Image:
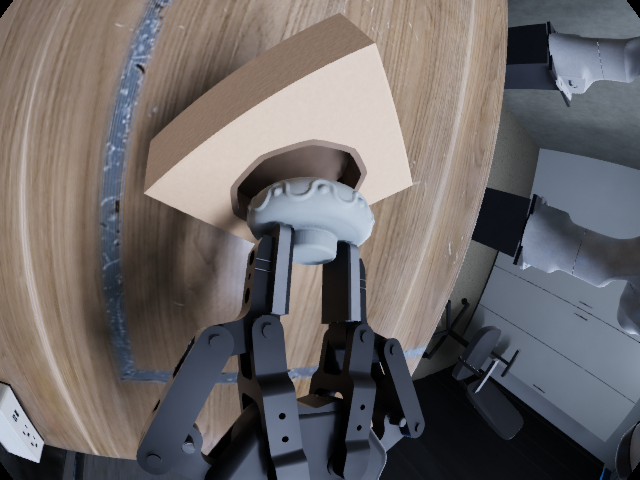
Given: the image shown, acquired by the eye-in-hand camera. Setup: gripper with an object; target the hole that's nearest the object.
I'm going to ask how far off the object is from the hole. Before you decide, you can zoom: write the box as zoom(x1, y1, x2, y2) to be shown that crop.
zoom(190, 60, 470, 340)
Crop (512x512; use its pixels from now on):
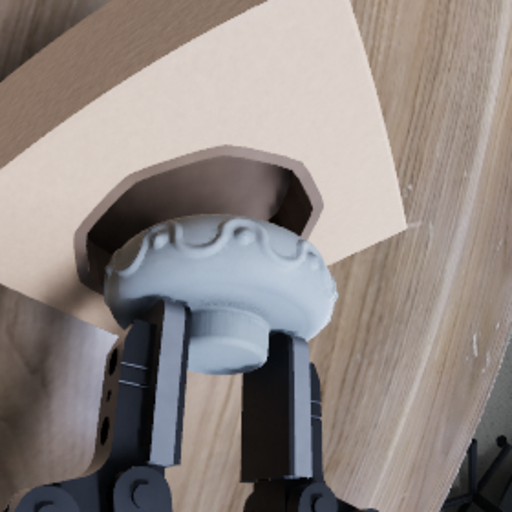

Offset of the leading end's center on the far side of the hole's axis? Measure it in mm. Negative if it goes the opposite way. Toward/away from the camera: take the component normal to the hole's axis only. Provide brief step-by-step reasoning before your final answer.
Leading end at (220, 271), hole at (201, 241)
Gap along the axis ≈ 10.4 mm
Pushed straight in, it lands at (211, 241)
Its miss has a component of 2.6 px further from the camera
Scale that way ≈ 1.94 px/mm
Offset = 2.6 / 1.94 = 1.3 mm
So: 1.3

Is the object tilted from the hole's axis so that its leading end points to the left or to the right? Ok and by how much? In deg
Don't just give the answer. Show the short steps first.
Leading end at (220, 271)
20 mm back along its center line: (217, 337)
If it were straight, that would be at (241, 334)
The difference has a component of 23.4 px to the left
At about 3.86 px/mm, that's 23.4 / 3.86 = 6.1 mm
Its back end leans asin(6.1 / 20) = 18° that way, so its leading end points to the right
So: Right, 18 degrees

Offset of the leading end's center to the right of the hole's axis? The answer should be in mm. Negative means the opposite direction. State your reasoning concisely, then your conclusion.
Leading end at (220, 271), hole at (201, 241)
Gap along the axis ≈ 10.4 mm
Pushed straight in, it lands at (211, 241)
Its miss has a component of 9.0 px to the right
Scale that way ≈ 3.5 px/mm
Offset = 9.0 / 3.5 = 2.6 mm
So: 2.6
